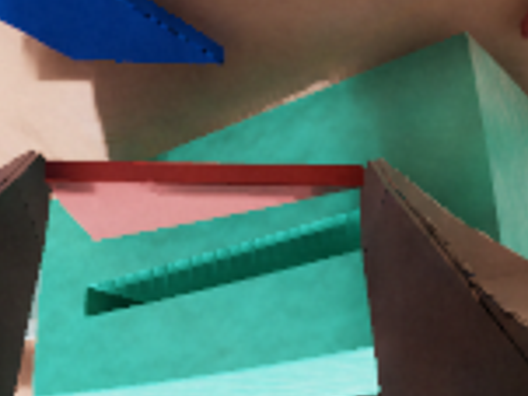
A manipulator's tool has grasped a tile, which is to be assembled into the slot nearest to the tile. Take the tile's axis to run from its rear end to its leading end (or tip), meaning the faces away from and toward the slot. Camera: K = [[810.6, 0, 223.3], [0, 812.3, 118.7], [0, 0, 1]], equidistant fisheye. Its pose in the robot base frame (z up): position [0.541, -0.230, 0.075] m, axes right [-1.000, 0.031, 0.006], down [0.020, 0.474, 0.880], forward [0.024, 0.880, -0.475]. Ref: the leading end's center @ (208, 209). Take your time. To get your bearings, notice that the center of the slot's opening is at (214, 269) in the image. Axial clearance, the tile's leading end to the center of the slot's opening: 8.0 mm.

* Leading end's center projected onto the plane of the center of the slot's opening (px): (231, 219)
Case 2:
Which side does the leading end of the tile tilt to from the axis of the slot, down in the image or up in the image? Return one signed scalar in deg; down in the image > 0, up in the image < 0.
-7
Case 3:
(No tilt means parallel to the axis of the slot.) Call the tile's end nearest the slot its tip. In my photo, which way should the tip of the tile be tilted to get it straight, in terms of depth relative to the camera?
Away from the camera
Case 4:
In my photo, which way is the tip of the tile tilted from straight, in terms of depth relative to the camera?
Toward the camera
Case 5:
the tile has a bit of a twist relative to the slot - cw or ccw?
cw
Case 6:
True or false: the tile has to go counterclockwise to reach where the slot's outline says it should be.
True.
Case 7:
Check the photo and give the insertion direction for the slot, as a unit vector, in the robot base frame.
[-0.63, 0.78, 0.00]
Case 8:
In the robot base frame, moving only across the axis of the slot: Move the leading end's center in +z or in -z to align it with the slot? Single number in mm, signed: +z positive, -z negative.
10.6
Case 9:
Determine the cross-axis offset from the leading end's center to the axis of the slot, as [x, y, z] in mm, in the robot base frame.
[4.2, 3.4, 10.6]
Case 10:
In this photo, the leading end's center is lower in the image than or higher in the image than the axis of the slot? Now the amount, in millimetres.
Higher, 11.9 mm
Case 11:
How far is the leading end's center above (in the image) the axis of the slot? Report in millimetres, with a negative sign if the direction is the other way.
11.9
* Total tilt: 8 degrees
